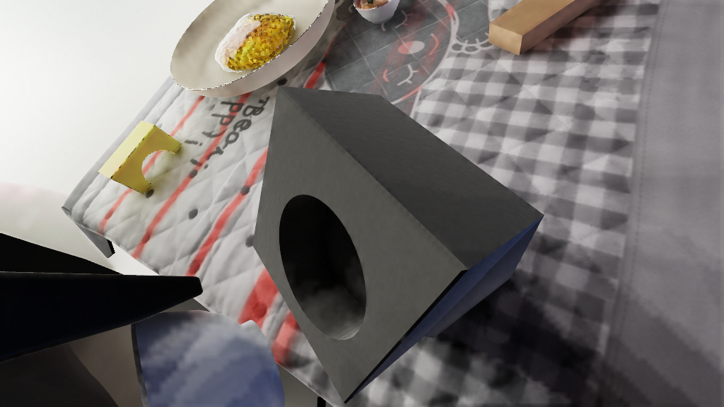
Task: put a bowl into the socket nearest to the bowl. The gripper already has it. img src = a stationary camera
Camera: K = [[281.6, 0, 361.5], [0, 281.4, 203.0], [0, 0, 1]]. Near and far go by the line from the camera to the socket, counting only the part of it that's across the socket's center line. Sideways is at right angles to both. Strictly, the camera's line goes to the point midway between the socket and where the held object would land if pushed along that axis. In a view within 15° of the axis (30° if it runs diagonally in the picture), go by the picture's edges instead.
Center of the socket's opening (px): (314, 267)
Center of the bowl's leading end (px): (264, 363)
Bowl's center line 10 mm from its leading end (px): (218, 389)
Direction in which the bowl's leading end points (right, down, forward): [0.76, -0.21, 0.61]
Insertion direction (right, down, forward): [0.73, -0.19, 0.66]
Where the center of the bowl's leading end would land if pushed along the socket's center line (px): (331, 323)
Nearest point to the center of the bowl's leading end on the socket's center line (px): (245, 295)

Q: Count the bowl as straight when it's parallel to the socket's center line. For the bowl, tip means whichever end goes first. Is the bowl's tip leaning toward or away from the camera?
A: It's leaning toward the camera.

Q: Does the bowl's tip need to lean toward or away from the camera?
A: It needs to lean away from the camera.

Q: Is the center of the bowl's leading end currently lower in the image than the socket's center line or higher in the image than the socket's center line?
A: Lower

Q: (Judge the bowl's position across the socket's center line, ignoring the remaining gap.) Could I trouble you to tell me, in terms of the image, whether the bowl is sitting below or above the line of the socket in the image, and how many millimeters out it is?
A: Below, 15.8 mm
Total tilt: 3 degrees
